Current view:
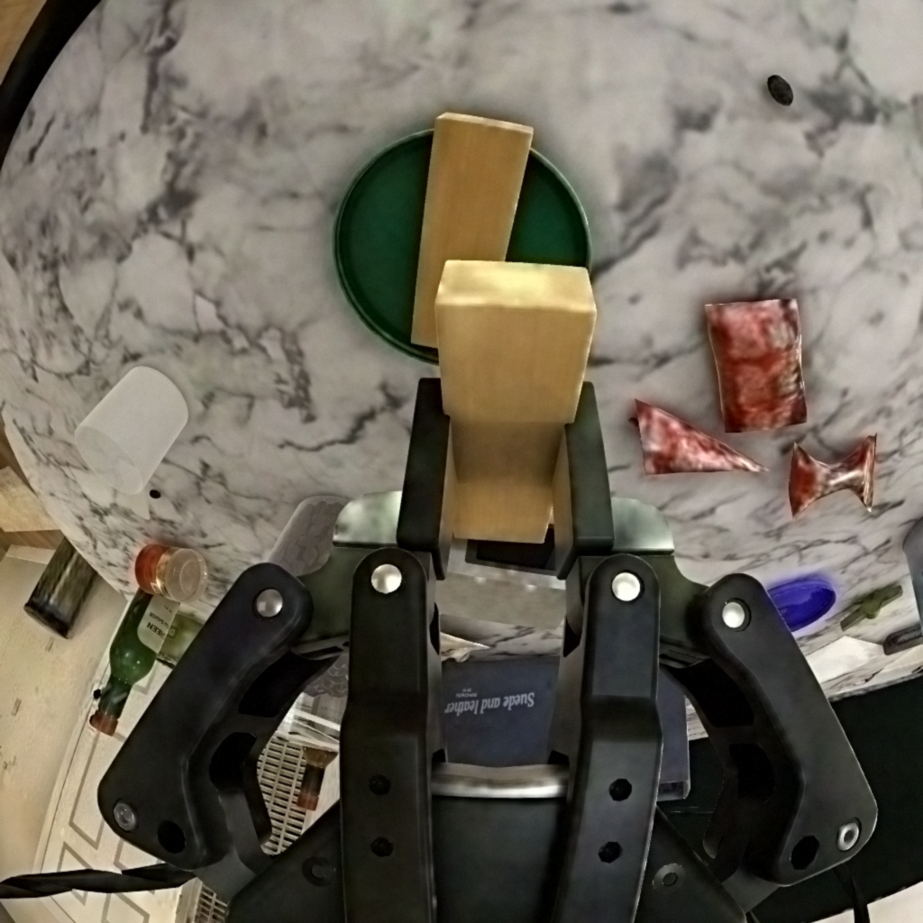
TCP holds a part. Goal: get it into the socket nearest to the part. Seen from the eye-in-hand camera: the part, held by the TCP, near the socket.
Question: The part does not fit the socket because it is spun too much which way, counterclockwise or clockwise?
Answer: counterclockwise
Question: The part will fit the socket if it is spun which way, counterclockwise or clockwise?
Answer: clockwise
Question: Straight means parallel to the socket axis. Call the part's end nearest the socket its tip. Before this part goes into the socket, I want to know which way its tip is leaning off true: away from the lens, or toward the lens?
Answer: Away from the lens
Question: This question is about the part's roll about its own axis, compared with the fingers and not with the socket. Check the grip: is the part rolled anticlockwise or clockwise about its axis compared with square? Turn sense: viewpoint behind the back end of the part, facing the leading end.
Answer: Clockwise
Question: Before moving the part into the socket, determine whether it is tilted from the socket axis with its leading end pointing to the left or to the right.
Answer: Right
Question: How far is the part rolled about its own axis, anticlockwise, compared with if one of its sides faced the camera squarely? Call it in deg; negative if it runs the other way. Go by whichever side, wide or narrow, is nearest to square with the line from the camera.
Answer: +1
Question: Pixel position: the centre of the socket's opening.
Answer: [520, 544]
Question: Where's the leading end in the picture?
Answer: [500, 519]
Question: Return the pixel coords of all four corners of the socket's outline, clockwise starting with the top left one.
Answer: [481, 517], [562, 530], [561, 571], [475, 558]
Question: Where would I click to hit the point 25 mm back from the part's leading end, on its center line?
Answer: [504, 467]
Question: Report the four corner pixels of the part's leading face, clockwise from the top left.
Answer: [459, 495], [543, 500], [543, 544], [453, 538]
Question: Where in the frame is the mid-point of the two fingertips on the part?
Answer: [505, 408]
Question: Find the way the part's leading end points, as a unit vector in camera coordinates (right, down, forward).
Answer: [0.03, 0.61, 0.80]
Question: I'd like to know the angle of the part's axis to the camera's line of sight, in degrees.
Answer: 30
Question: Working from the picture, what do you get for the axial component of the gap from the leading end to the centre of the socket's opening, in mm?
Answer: 10
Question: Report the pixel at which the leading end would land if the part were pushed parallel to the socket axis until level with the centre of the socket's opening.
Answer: [494, 537]
